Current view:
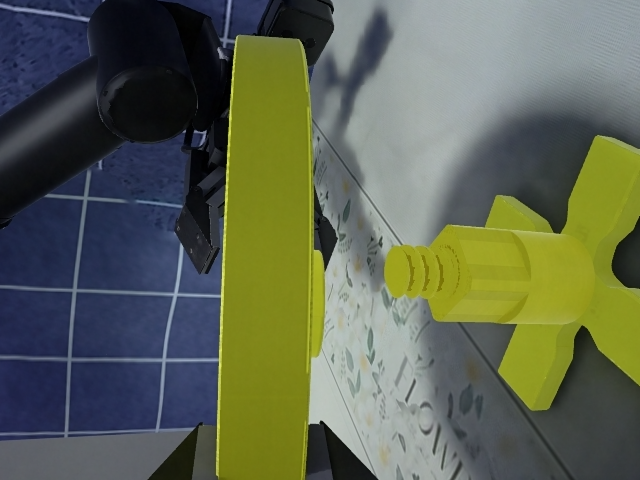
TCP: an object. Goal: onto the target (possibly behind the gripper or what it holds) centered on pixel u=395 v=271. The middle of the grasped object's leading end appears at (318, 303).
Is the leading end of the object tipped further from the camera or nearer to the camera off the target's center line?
Nearer

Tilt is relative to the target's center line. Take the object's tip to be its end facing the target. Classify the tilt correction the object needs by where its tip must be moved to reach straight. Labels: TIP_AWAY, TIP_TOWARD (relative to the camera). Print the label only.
TIP_AWAY

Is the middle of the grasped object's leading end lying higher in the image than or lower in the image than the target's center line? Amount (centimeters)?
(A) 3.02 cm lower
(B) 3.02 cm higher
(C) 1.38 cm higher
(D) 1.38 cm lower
D

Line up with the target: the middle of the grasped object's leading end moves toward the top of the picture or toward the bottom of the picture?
Up

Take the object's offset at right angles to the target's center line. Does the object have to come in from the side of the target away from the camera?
Yes

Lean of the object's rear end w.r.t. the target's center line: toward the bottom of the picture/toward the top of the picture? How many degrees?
1 deg down
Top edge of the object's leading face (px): (319, 250)
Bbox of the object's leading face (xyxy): [312, 250, 325, 357]
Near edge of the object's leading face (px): (325, 305)
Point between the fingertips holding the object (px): (260, 468)
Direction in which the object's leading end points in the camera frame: [0.99, 0.03, 0.12]
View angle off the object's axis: 83 deg
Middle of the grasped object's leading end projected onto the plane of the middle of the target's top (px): (391, 305)
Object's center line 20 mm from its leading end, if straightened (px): (268, 302)
